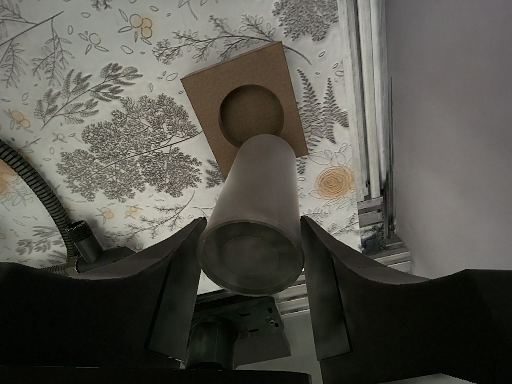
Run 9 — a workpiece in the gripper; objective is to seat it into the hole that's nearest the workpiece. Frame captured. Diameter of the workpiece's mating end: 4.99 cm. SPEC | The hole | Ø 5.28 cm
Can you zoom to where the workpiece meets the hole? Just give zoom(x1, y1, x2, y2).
zoom(120, 20, 430, 330)
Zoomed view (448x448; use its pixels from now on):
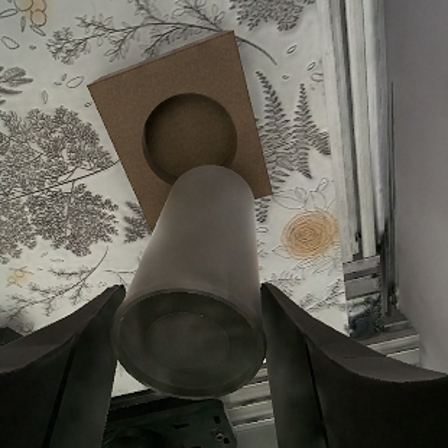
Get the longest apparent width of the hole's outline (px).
96 px
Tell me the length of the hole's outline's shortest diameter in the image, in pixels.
95 px
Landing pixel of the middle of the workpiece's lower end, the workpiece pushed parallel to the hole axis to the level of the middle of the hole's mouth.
(210, 200)
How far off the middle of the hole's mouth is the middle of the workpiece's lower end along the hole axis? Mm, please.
Can't tell exactly from this far: about 0 to 16 mm. A closer look would help.
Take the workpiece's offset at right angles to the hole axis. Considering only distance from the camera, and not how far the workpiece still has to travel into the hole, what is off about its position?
It is too far from the camera
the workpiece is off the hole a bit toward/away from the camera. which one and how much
away, 35.1 mm
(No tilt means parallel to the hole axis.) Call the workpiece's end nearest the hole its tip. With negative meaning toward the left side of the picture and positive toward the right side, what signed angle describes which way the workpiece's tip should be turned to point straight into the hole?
-7.9°
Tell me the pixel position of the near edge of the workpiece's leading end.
(206, 164)
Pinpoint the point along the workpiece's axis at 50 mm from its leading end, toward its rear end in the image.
(203, 249)
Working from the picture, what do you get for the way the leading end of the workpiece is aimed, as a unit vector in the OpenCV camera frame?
[0.10, -0.51, 0.85]
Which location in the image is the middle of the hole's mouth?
(189, 144)
